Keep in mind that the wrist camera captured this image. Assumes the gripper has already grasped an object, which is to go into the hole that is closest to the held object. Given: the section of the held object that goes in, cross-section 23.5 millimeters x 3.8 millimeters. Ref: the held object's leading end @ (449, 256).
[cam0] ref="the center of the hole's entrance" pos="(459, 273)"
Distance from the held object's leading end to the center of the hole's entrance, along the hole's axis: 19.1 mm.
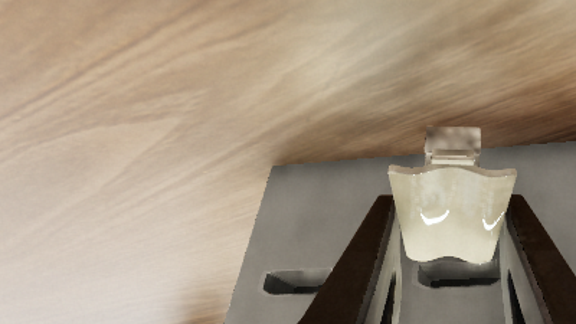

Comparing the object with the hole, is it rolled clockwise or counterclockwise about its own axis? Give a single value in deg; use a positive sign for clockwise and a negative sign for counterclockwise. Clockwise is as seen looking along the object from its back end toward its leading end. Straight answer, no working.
+2
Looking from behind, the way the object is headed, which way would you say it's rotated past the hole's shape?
Clockwise.
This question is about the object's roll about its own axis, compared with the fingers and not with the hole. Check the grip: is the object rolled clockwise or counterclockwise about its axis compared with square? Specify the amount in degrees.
clockwise, 2 deg
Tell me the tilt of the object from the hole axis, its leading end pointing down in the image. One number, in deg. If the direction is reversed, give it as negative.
0
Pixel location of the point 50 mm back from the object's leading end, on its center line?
(452, 180)
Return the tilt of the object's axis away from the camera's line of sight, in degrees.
15 deg
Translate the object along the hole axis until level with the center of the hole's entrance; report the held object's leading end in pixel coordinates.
(458, 274)
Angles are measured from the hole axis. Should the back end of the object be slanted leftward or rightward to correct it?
It should be slanted leftward.
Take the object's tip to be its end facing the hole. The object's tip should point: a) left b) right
b
